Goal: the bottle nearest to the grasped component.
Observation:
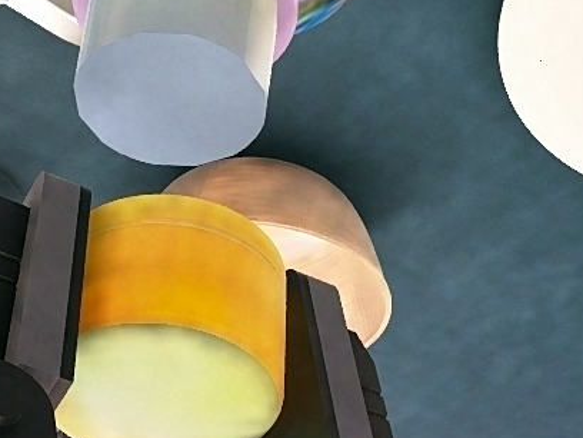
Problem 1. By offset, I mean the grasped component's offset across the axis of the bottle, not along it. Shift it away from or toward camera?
Toward

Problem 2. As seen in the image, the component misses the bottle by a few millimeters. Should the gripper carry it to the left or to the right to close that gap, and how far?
To the left, 3.2 mm

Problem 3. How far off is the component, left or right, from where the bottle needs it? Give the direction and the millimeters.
3.2 mm right

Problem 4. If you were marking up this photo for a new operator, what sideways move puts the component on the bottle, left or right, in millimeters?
Left, 3.2 mm

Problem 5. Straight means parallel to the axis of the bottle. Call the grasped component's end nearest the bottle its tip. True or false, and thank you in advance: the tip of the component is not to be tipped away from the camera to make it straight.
True
